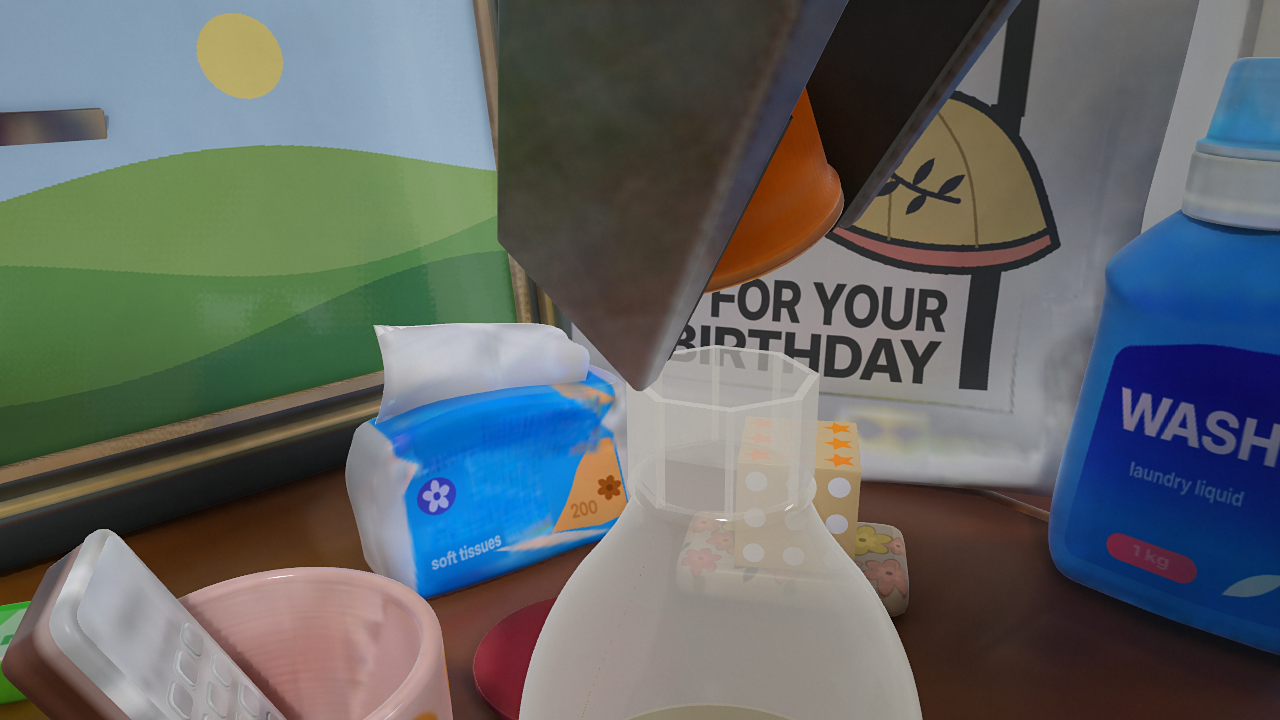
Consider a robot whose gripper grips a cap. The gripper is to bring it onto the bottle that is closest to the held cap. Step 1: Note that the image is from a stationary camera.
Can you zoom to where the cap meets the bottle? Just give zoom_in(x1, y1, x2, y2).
zoom_in(560, 50, 980, 470)
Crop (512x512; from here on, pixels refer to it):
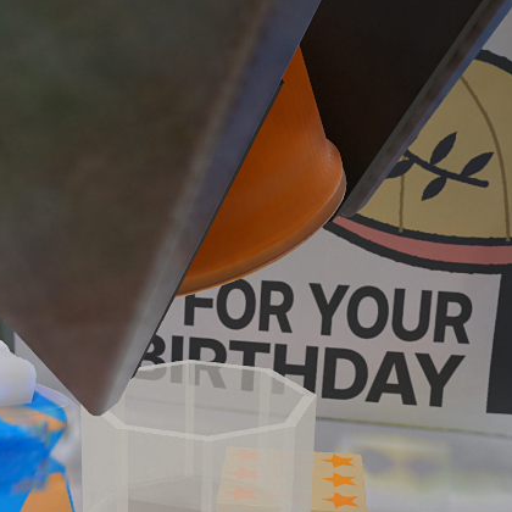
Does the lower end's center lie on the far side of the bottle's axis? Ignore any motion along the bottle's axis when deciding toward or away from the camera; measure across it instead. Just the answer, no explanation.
No
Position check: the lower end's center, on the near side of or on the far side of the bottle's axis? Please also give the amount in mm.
Near side, 1 mm
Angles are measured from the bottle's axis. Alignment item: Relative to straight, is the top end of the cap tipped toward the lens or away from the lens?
The top end is tipped 14° toward the lens.
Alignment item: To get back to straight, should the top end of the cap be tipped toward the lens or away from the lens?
The top end should be tipped 14° away from the lens.
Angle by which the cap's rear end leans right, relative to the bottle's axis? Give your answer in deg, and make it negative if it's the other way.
-18
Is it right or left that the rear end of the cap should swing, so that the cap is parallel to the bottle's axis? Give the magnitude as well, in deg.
Right, 18 degrees
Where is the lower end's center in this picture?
(199, 223)
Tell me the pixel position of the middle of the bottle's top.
(198, 395)
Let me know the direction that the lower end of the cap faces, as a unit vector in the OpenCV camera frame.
[0.34, 0.80, 0.50]
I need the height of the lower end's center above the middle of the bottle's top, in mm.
21 mm
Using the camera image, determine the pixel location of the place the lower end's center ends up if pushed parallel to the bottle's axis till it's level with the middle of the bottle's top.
(195, 398)
